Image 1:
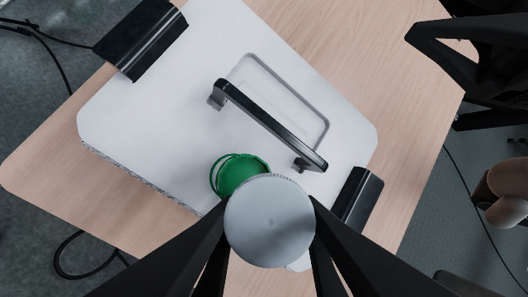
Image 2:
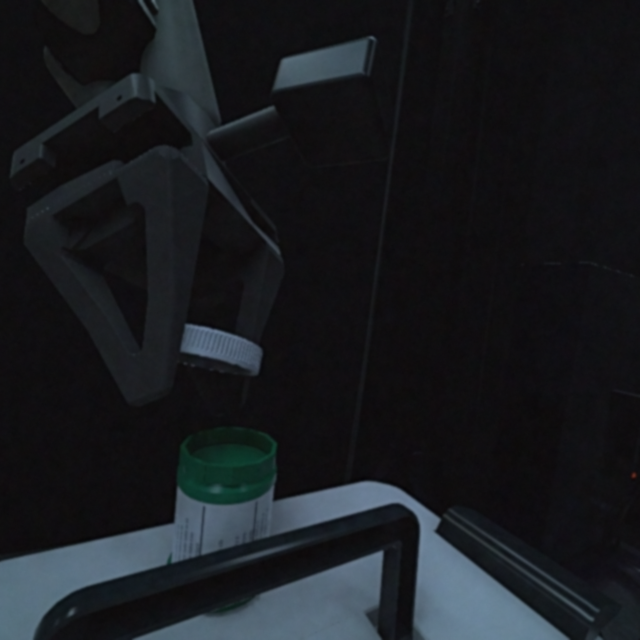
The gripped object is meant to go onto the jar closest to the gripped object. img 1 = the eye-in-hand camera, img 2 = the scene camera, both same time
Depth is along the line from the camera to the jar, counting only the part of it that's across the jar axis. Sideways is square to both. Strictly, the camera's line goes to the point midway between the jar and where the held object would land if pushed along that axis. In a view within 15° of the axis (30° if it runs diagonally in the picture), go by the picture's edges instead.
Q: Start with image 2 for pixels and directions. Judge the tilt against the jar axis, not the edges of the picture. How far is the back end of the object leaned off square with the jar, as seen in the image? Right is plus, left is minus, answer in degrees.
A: 10°
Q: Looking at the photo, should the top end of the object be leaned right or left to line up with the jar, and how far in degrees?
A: Left, 10°
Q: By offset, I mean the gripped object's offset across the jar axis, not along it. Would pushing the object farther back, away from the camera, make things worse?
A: Yes
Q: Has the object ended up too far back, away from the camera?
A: Yes
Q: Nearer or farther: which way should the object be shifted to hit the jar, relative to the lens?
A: Nearer
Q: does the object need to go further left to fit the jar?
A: no
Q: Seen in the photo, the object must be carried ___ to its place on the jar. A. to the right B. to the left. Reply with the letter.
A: A
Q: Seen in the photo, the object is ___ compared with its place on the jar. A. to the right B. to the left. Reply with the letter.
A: B
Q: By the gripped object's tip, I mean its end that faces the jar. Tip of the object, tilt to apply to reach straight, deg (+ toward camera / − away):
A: -19°
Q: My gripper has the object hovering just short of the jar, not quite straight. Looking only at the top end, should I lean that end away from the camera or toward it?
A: Toward the camera.
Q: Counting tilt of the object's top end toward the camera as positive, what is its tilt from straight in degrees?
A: -19°
